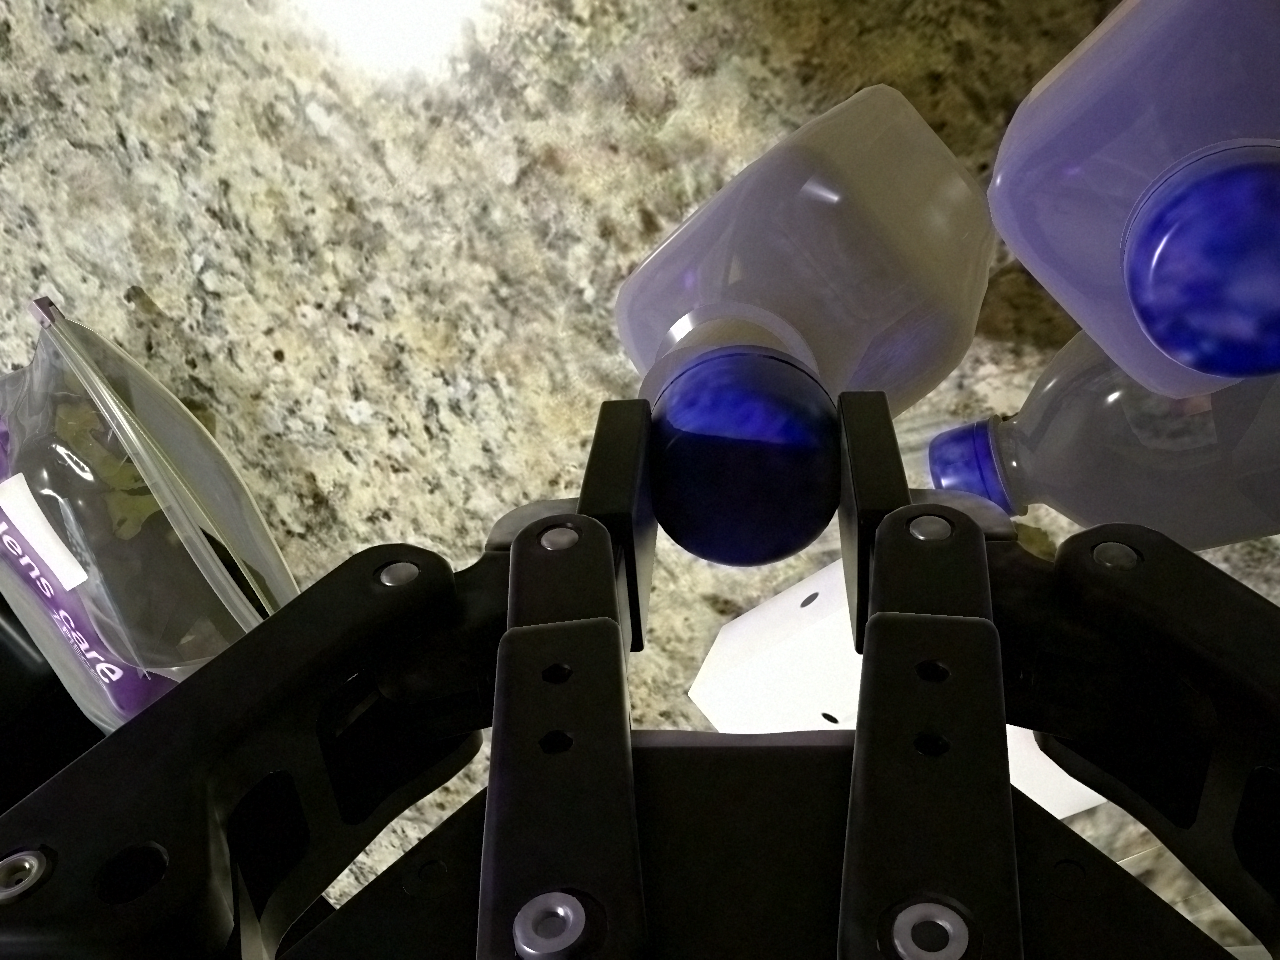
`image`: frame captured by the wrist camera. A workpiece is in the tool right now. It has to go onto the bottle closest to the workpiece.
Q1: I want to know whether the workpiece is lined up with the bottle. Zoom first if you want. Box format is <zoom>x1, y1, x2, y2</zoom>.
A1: <zoom>470, 160, 950, 640</zoom>
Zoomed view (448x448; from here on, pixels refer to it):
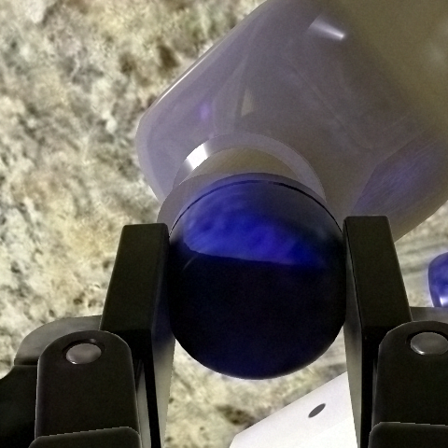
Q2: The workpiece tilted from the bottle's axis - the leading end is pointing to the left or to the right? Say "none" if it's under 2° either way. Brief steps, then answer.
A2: Leading end at (255, 253)
10 mm back along its center line: (255, 281)
If it were straight, that would be at (240, 276)
The difference has a component of 14.7 px to the right
At about 5.92 px/mm, that's 14.7 / 5.92 = 2.5 mm
Its rear end leans asin(2.5 / 10) = 14° that way, so its leading end points to the left
Answer: Left
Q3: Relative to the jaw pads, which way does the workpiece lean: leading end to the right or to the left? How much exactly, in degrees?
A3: 1° right
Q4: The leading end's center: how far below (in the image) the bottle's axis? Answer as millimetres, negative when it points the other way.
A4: -1.8
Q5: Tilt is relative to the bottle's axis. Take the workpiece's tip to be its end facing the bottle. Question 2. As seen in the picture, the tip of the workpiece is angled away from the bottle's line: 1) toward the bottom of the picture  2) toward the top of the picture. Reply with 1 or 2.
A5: 2
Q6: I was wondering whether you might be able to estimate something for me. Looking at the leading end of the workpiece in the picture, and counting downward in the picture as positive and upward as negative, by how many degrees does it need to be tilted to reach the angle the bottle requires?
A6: +5°
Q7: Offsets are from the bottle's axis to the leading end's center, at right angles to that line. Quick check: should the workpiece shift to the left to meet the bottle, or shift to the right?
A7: It should shift to the left.
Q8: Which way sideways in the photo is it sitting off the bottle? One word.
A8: right
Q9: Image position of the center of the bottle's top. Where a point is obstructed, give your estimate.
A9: (222, 240)
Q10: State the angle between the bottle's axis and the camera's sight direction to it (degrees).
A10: 27
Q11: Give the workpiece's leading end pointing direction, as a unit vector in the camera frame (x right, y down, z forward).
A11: [0.09, -0.51, 0.86]
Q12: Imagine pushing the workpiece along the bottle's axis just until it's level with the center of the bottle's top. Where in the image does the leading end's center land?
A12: (266, 237)
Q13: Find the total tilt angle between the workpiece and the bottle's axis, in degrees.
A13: 15
